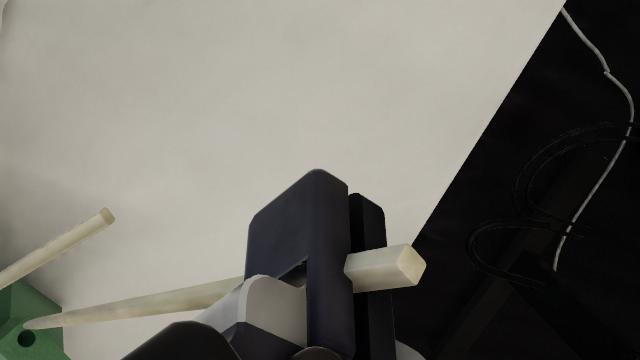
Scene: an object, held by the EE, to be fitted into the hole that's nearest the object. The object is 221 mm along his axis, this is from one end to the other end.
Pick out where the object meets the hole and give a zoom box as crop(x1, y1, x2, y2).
crop(0, 260, 100, 360)
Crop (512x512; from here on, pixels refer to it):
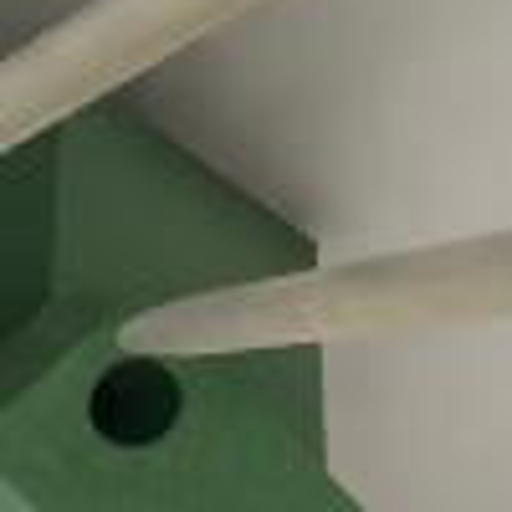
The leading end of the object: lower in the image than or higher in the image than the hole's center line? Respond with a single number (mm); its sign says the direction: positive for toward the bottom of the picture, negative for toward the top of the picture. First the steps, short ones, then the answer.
Leading end at (130, 335), hole at (135, 403)
Gap along the axis ≈ 0.2 mm
Pushed straight in, it lands at (129, 335)
Its miss has a component of 67.7 px toward the top of the picture
Scale that way ≈ 12.86 px/mm
Offset = 67.7 / 12.86 = 5.3 mm
So: -5.3
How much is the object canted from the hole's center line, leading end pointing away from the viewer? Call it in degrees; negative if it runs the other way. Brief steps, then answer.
If it were straight, the object would be seen about 15° from end-on
It's seen about 14° from end-on
Its tail end leans 15 - 14 = 1° toward the viewer, so its leading end points away from the viewer
So: 1
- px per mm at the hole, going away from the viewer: 13.5
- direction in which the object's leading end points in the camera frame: [-0.60, 0.21, 0.77]
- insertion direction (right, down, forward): [-0.62, 0.22, 0.75]
